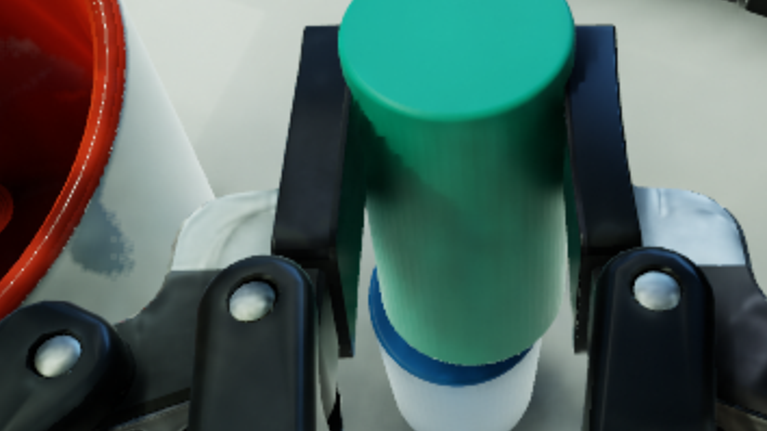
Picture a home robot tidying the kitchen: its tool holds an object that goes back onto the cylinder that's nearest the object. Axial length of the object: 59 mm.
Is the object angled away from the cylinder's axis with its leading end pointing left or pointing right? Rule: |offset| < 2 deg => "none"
none

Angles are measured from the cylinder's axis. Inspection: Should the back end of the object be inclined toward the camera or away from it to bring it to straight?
The back end should be inclined 14.9° toward the camera.

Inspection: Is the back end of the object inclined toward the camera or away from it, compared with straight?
The back end is inclined 14.9° away from the camera.

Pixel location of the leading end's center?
[473, 283]

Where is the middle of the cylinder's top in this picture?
[457, 293]

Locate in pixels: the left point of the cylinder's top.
[366, 299]

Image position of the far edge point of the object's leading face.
[468, 207]

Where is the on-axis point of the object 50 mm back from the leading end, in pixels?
[459, 75]

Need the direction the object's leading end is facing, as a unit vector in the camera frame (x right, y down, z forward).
[0.03, 0.69, 0.72]

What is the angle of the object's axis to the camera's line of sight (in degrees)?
31.7 deg

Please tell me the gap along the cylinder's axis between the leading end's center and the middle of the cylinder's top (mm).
4.2 mm

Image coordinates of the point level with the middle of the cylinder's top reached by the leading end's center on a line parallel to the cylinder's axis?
[473, 291]
